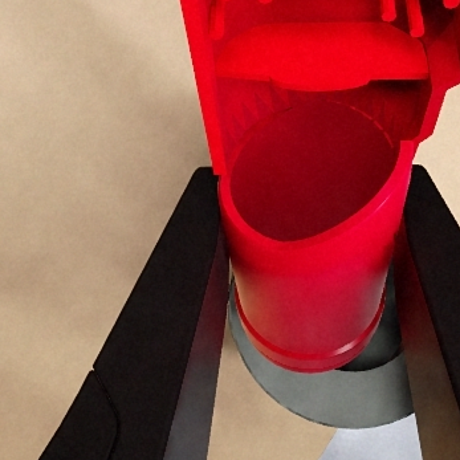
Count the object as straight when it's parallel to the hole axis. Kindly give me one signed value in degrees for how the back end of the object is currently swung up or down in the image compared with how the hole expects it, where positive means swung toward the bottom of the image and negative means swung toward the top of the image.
-15°
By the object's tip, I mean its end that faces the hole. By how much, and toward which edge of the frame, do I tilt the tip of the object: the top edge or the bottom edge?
15° toward the top edge
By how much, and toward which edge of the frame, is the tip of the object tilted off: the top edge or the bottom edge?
15° toward the bottom edge
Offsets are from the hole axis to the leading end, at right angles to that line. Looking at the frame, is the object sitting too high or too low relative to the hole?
Too low
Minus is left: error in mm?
-8.7 mm
